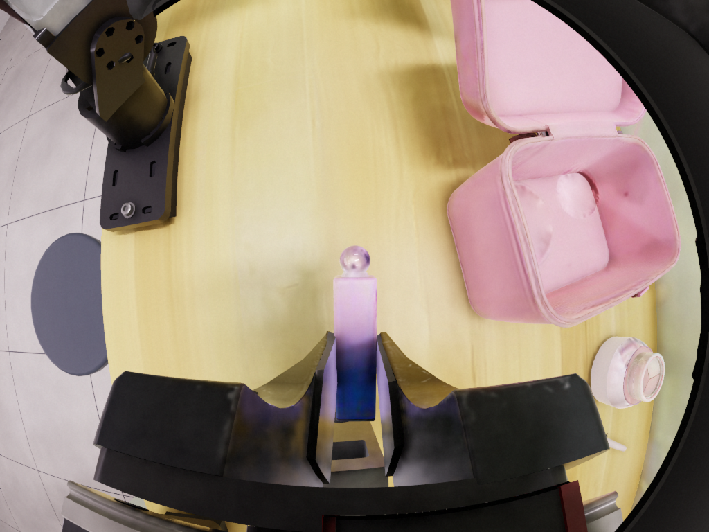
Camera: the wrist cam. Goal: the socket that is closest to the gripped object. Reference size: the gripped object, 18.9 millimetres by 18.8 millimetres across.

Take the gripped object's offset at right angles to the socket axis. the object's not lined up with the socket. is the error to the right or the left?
to the right
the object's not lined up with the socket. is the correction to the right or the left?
to the left
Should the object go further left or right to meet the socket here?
left
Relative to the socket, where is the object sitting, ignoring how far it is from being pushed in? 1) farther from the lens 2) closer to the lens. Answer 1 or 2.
1
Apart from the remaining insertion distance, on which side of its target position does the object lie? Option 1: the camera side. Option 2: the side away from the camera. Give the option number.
2
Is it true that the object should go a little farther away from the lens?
No
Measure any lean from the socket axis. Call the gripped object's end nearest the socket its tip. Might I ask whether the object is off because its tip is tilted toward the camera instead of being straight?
No
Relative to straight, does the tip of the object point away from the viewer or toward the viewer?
away
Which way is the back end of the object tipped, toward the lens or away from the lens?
Toward the lens
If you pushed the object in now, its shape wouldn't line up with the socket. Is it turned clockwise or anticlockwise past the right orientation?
It's turned clockwise past it.
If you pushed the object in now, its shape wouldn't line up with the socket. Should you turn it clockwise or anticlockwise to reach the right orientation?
Turn it anticlockwise.
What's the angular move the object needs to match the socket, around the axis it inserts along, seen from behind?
5.3 degrees counterclockwise
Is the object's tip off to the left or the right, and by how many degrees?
The left, 2.8°
